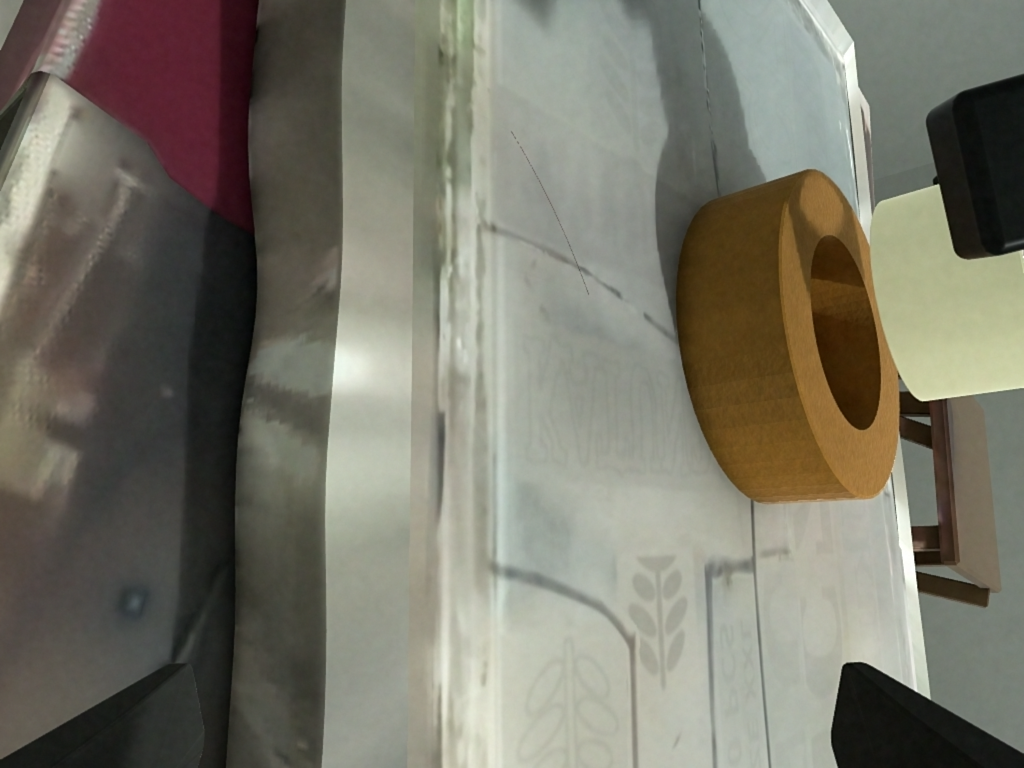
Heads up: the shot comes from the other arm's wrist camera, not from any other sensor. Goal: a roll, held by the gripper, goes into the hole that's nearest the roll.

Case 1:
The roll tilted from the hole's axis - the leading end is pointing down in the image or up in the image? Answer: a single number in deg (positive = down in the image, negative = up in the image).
1
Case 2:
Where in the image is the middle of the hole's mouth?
(848, 331)
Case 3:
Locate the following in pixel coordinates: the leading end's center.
(904, 300)
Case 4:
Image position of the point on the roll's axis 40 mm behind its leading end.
(1015, 277)
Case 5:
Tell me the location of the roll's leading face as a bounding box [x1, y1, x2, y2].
[869, 201, 935, 400]
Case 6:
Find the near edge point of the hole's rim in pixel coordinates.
(815, 339)
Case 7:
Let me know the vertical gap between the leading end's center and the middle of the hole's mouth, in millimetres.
24.8 mm
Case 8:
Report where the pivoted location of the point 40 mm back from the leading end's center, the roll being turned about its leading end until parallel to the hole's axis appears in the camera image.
(1016, 278)
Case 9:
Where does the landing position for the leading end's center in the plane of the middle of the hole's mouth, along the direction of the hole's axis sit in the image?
(844, 312)
